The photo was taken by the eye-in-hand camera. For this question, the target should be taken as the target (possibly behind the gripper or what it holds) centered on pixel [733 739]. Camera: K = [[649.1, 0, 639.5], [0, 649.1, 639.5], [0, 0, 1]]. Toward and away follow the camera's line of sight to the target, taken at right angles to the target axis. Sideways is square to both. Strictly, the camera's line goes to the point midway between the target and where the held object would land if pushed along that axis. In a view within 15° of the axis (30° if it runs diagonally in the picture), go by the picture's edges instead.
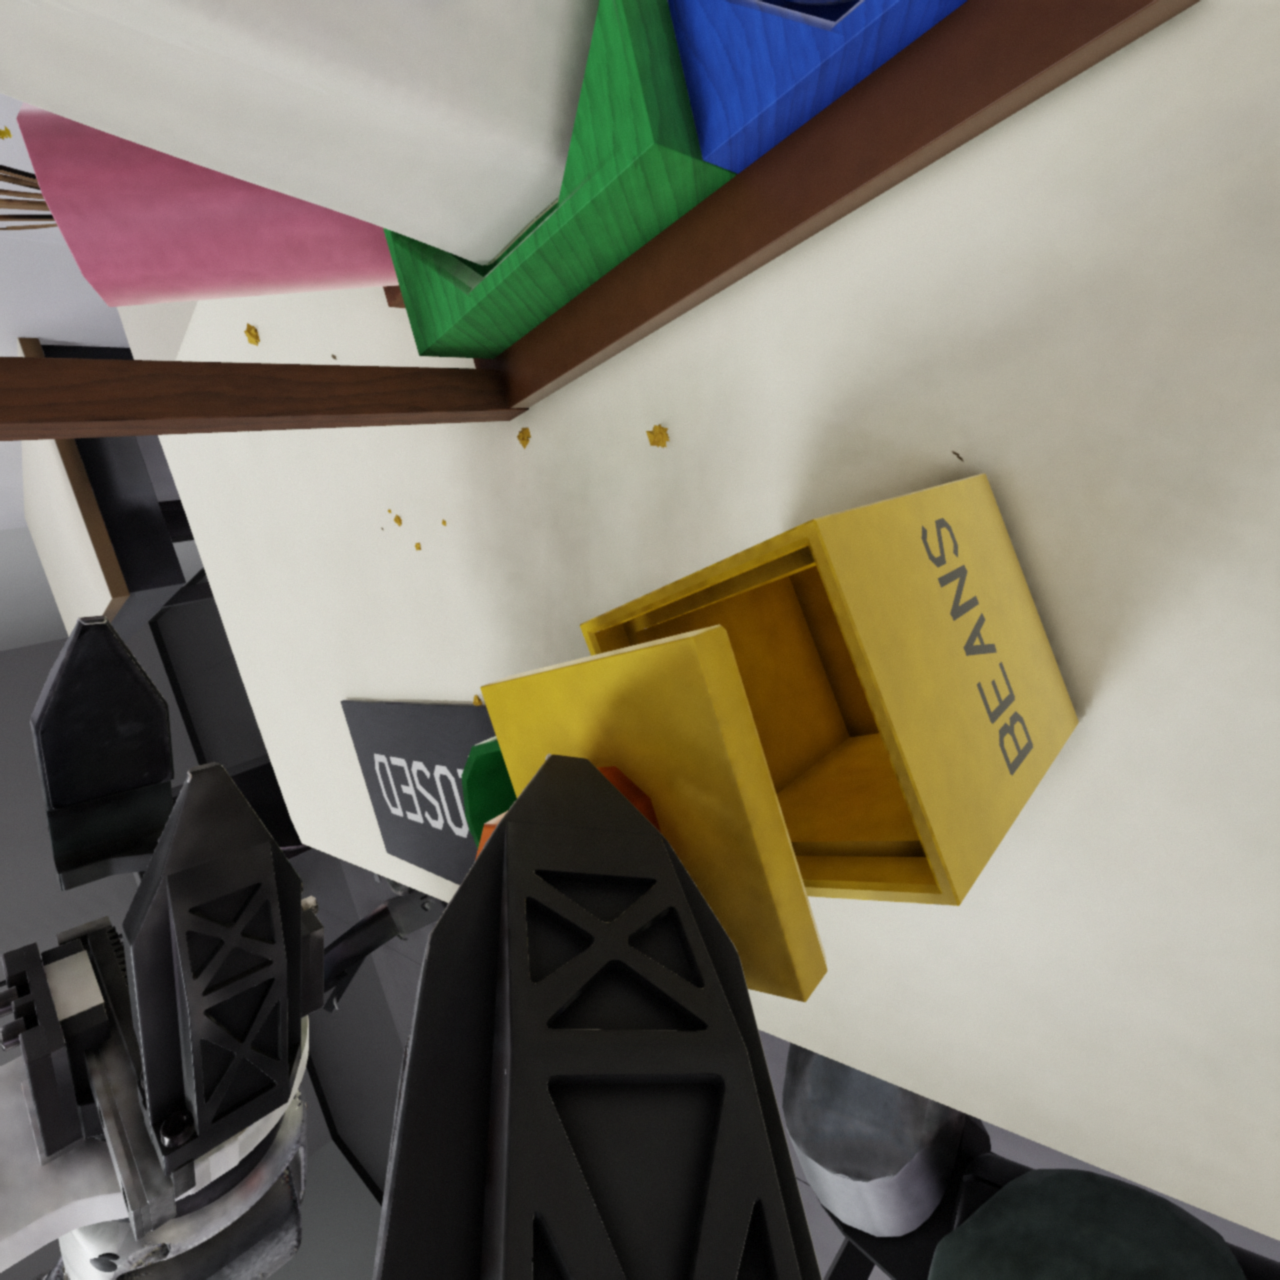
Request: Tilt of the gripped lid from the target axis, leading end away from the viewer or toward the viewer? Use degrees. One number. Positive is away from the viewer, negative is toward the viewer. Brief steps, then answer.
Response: If it were straight, the gripped lid would be seen about 52° from end-on
It's seen about 49° from end-on
Its back end leans 52 - 49 = 3° toward the viewer, so its leading end points away from the viewer
Answer: 3

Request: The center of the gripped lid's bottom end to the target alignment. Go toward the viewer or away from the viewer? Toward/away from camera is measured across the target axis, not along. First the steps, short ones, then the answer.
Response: Leading end at [652, 796], target at [733, 739]
Gap along the axis ≈ 12.9 mm
Pushed straight in, it lands at [706, 762]
Its miss has a component of 35.6 px away from the viewer
Scale that way ≈ 4.43 px/mm
Offset = 35.6 / 4.43 = 8.0 mm
Answer: toward

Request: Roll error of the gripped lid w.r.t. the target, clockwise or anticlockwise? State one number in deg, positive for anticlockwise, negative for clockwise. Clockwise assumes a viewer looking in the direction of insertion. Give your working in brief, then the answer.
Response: Across its leading end, its midline runs from [606, 652] to [697, 936]
Matched to the target, that would run from [598, 654] to [706, 938]
So it's rolled about 5° clockwise
Answer: -5

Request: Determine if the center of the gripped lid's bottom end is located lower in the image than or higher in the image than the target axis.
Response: lower
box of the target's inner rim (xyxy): [588, 539, 938, 891]
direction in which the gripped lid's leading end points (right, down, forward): [0.65, -0.25, 0.72]
